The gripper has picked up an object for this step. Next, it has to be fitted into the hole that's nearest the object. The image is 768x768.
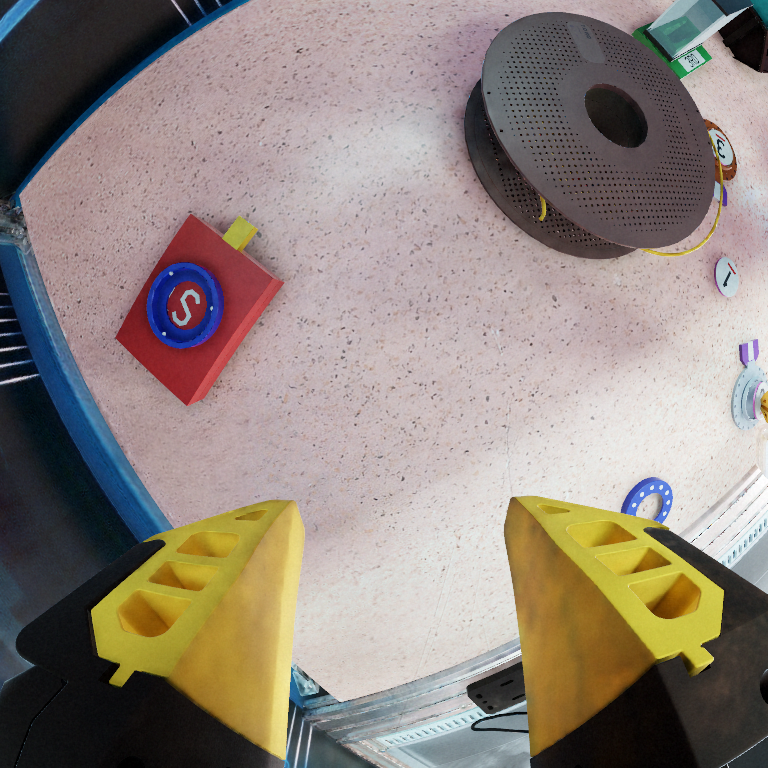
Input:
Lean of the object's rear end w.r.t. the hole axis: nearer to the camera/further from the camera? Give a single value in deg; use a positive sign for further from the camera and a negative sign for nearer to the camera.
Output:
9
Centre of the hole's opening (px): (756, 399)
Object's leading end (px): (759, 400)
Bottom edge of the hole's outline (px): (752, 419)
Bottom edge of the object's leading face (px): (757, 419)
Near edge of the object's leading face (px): (753, 398)
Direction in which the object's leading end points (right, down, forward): [-0.16, -0.08, 0.98]
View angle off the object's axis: 65 degrees
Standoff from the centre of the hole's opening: 5.0 mm
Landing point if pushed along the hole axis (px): (756, 399)
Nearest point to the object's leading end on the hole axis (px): (760, 400)
